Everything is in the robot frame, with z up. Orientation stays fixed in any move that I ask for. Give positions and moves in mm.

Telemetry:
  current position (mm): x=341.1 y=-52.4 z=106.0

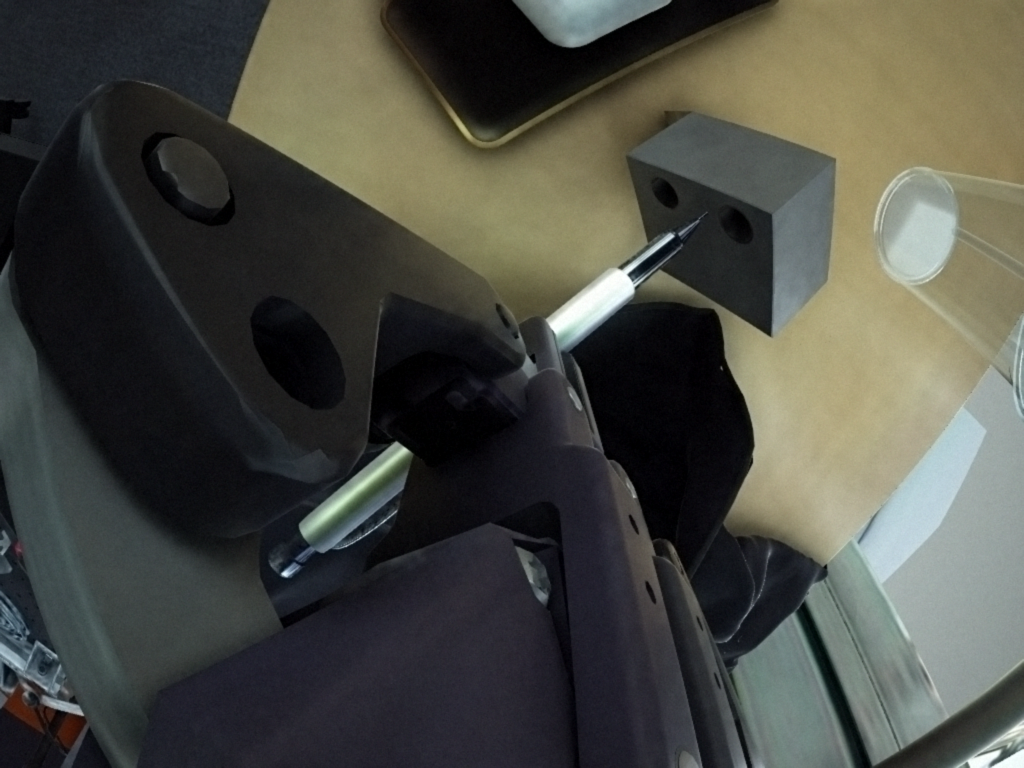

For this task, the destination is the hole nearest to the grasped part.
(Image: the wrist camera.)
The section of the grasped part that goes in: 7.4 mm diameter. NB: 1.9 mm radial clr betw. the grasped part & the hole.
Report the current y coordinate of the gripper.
-52.4 mm
